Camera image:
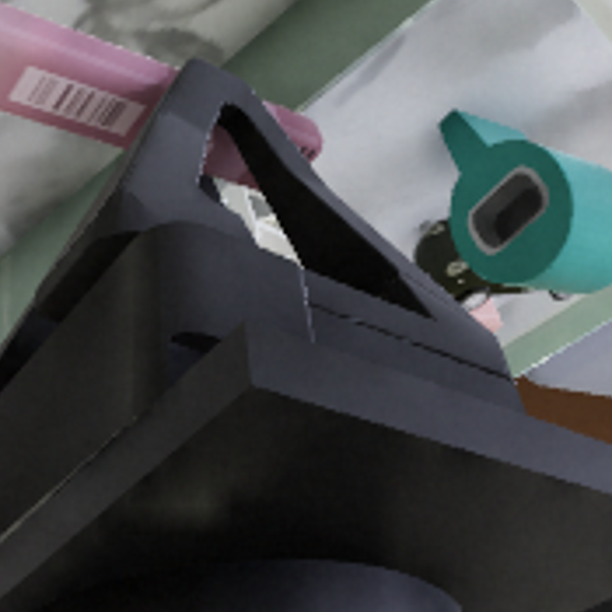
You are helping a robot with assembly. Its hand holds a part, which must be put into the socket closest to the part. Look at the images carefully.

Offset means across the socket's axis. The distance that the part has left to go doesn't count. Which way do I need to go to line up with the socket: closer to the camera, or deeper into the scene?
Deeper into the scene.
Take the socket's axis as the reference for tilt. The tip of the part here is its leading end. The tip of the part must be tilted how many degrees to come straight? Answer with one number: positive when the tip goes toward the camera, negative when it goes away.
-4.7°
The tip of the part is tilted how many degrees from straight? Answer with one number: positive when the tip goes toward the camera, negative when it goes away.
+4.7°
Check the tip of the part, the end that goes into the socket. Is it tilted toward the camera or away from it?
Toward the camera
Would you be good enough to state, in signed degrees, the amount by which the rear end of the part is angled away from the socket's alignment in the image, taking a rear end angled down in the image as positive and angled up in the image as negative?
-4.4°
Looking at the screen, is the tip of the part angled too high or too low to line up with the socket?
Too low
